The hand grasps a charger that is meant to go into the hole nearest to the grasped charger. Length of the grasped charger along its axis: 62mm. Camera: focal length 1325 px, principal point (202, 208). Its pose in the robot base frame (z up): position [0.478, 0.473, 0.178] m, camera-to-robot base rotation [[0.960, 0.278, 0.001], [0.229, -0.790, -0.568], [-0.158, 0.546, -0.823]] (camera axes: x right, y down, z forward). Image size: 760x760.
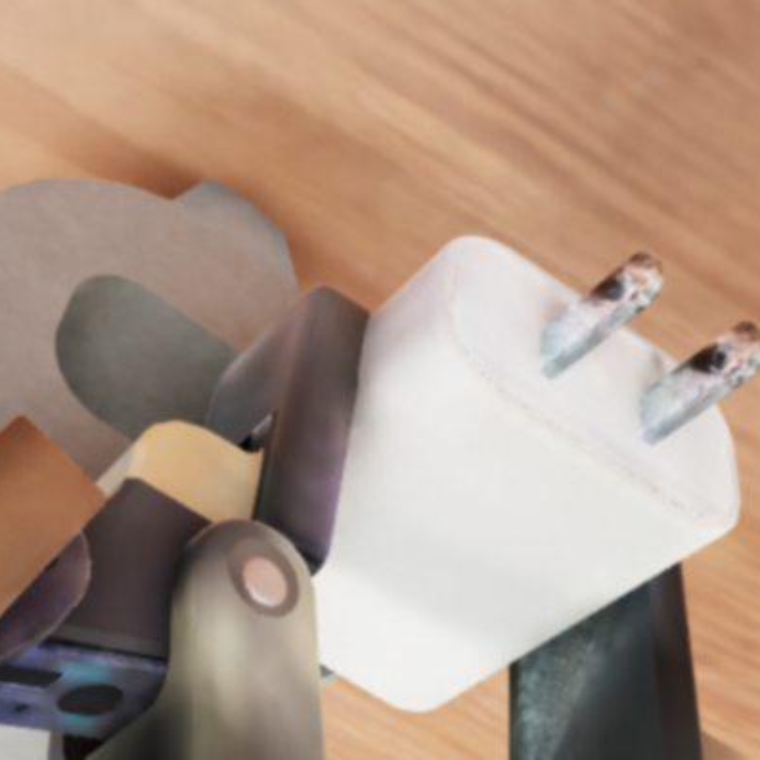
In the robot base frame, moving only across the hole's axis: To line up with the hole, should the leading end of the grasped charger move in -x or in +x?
-x

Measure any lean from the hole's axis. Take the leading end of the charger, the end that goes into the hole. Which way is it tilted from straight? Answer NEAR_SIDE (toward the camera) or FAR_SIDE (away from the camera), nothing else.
FAR_SIDE

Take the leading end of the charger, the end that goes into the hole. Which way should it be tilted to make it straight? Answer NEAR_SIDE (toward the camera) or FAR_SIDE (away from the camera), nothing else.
NEAR_SIDE

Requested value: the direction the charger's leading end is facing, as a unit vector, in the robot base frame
[-0.33, -0.94, -0.09]

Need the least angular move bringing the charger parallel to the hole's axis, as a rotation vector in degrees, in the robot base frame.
[-5, 2, -3]
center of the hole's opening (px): (197, 398)
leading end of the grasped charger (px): (327, 579)
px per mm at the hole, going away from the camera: 4.7
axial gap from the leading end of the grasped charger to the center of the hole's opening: 2.4 mm
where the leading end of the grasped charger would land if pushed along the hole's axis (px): (315, 589)
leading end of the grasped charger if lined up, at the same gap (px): (207, 388)
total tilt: 6°
